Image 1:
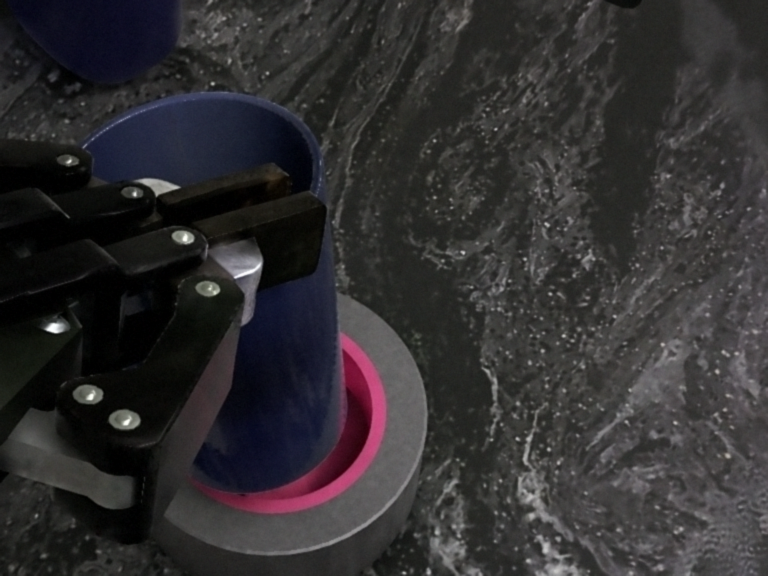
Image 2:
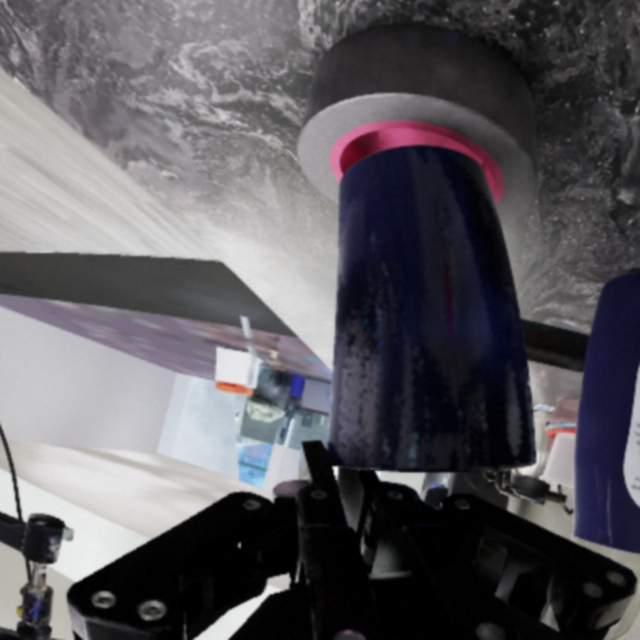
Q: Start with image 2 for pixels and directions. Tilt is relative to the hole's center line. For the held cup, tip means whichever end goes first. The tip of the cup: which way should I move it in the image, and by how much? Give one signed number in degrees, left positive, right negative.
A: -14°
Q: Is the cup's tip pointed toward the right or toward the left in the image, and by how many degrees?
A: Toward the left, 14°
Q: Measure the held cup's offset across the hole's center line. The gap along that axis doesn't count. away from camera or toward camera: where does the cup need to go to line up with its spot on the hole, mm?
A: away from camera, 10.4 mm
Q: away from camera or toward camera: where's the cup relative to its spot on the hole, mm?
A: toward camera, 10.4 mm
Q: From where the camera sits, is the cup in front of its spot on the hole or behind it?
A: in front
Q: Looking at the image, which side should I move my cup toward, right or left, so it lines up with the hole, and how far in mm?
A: Right, 0.8 mm
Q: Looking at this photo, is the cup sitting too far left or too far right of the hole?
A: It's sitting too far left.
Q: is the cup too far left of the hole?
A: yes
